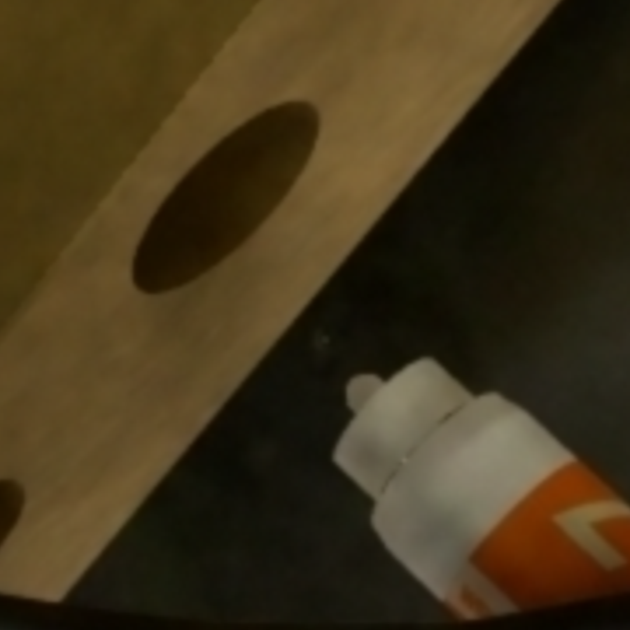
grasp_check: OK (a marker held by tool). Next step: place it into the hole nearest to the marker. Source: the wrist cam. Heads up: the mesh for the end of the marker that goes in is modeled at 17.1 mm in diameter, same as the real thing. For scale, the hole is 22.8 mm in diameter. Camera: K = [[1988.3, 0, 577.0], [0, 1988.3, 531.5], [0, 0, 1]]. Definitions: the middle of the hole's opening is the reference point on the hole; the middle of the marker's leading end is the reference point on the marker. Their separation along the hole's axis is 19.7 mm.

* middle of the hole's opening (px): [228, 198]
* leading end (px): [352, 380]
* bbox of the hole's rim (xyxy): [131, 100, 319, 293]
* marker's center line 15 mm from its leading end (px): [473, 494]
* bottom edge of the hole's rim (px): [139, 290]
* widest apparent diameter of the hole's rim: 254 px
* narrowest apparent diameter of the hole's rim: 90 px
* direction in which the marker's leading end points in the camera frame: [-0.72, -0.68, 0.15]
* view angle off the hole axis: 70°
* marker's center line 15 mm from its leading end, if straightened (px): [472, 497]
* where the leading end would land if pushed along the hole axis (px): [197, 230]
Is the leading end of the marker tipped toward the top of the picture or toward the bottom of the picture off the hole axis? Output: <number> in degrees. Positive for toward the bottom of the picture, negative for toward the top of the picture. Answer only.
+1
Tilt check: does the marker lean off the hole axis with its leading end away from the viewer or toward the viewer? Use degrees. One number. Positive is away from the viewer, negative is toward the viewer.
+2
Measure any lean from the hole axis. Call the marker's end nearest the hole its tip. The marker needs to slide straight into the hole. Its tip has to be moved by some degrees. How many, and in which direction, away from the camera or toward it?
2 degrees, toward the camera.
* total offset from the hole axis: 4 mm
